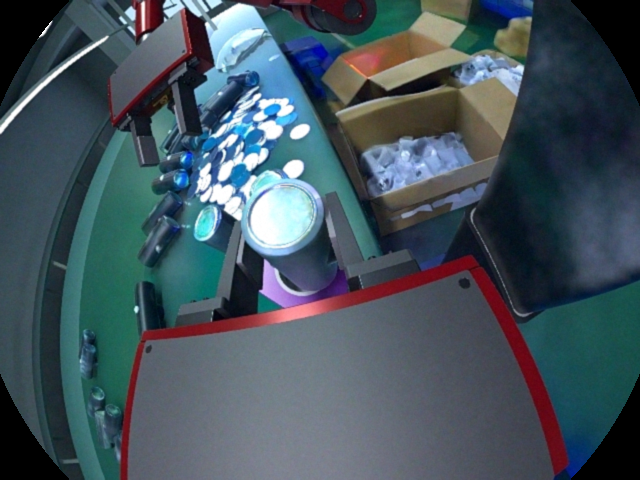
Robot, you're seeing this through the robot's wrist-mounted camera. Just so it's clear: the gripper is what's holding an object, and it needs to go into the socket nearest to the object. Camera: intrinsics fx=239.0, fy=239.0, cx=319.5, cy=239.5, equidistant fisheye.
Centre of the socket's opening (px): [302, 267]
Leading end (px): [312, 267]
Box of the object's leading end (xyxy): [289, 243, 337, 291]
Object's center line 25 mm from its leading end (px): [308, 259]
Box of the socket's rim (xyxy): [278, 243, 327, 292]
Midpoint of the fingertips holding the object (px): [290, 224]
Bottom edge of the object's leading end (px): [312, 291]
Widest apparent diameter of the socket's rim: 50 px
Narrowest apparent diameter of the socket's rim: 48 px
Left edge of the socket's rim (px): [278, 267]
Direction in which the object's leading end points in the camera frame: [0.13, 0.36, 0.92]

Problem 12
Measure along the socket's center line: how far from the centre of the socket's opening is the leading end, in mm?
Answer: Hard to tell when looking along the axis: probably 0 to 17 mm. A side view would help.
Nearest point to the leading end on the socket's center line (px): [301, 266]
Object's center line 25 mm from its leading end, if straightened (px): [310, 262]
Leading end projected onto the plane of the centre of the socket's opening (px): [313, 267]

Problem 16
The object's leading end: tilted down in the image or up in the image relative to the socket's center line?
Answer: Down

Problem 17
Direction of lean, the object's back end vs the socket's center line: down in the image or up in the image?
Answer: Up

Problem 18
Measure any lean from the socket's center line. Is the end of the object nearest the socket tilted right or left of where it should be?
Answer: right

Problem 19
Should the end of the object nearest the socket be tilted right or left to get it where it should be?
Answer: left
